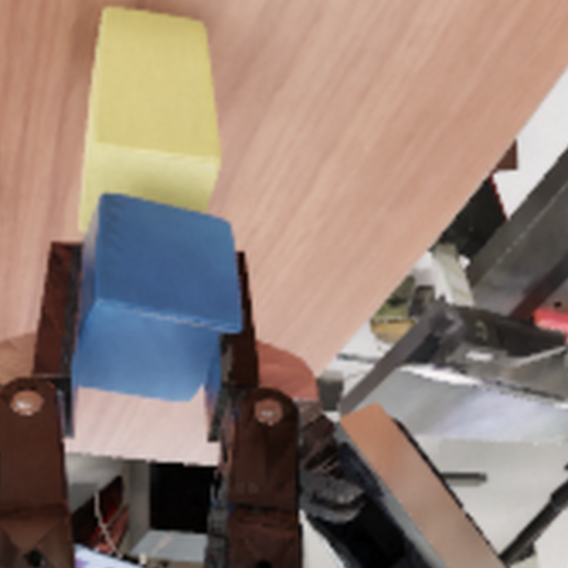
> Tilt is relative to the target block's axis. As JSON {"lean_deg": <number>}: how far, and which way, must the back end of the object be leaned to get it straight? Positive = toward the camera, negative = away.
{"lean_deg": -3}
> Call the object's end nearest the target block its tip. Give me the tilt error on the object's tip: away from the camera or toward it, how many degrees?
Away from the camera, 3°
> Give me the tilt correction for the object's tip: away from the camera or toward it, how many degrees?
Toward the camera, 3°
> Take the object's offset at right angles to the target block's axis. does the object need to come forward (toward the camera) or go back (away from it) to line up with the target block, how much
forward, 7.3 mm
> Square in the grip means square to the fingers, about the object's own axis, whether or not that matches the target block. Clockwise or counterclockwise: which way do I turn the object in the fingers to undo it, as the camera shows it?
counterclockwise
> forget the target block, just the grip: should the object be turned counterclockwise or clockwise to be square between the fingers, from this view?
counterclockwise
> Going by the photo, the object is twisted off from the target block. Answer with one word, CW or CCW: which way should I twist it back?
CCW
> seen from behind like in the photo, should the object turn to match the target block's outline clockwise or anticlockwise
anticlockwise
